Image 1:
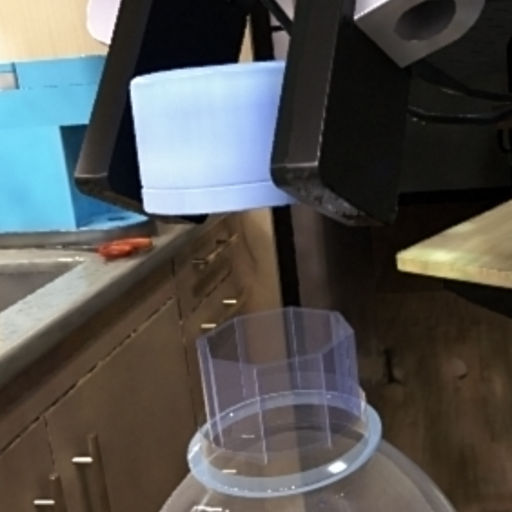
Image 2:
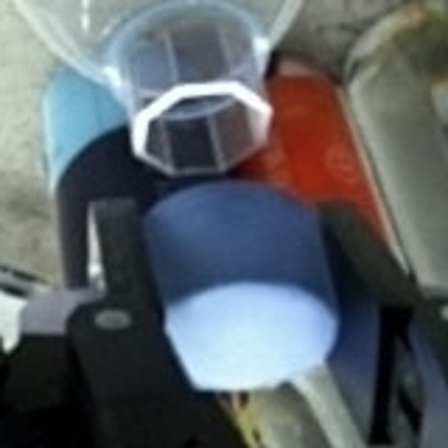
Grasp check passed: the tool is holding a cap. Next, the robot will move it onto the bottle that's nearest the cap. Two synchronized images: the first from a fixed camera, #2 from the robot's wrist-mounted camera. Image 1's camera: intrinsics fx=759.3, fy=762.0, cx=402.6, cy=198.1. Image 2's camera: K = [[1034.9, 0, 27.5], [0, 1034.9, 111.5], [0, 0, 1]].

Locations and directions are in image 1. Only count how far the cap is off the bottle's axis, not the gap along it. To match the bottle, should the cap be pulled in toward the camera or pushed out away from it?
Pushed out

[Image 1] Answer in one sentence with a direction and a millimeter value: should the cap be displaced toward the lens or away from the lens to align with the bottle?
It should be displaced 1 mm away from the lens.

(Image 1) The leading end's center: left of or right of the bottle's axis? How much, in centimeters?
left, 0.1 cm

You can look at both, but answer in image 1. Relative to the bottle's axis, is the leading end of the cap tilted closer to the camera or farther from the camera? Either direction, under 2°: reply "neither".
closer

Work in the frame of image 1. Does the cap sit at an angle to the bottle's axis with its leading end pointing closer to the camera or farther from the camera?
closer
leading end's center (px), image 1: (251, 197)
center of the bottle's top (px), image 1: (274, 334)
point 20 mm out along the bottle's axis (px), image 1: (260, 209)
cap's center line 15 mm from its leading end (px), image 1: (239, 95)
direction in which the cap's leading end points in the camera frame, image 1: [0.10, 0.99, 0.13]
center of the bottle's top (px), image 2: (201, 131)
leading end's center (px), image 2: (224, 242)
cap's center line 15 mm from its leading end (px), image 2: (237, 320)
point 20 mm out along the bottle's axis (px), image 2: (222, 224)
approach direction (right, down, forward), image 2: [-0.05, -0.74, 0.67]
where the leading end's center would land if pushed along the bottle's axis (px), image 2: (200, 138)
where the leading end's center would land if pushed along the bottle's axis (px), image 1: (268, 339)
